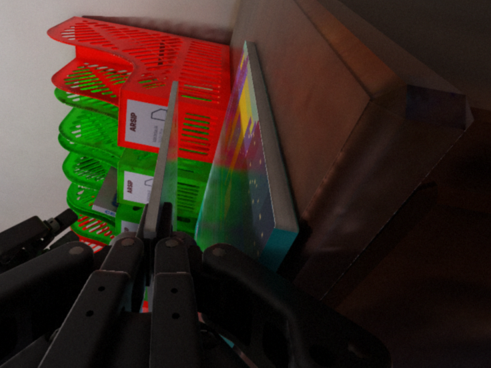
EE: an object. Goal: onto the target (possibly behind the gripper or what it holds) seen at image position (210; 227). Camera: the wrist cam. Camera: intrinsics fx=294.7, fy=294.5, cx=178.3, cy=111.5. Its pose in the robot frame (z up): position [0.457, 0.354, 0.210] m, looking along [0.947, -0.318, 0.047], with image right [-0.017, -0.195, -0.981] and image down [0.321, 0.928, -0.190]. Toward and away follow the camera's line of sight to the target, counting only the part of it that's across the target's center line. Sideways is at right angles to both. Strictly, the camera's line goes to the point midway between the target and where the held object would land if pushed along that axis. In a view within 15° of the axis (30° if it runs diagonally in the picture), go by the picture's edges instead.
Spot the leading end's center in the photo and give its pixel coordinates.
[171, 237]
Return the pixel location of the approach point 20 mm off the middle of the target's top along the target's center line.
[187, 222]
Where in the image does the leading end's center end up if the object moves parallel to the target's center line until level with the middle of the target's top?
[208, 245]
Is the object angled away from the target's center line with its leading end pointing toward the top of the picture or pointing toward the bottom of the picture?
up
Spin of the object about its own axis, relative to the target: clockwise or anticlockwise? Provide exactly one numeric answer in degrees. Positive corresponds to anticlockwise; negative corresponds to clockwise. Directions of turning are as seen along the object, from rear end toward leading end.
5
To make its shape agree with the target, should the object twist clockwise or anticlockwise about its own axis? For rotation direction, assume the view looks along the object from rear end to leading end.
clockwise
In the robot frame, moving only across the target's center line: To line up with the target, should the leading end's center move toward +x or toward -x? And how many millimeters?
Unclear from this view: somewhere between 21 mm -x and 6 mm +x. A closer look or another angle would help.
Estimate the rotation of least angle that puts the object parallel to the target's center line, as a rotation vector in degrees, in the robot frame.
[9, -3, 0]
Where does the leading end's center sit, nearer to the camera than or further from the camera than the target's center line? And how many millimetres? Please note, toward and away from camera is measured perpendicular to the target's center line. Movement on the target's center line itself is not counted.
Can't tell exactly from this view: probably between 12 mm nearer and 16 mm further. I'd look again from closer, or from another side.
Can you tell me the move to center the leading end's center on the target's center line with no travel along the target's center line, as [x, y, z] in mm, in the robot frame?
[2.4, -14.0, 0.0]
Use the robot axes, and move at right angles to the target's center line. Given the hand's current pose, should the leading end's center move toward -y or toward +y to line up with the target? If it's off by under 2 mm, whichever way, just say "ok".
-y
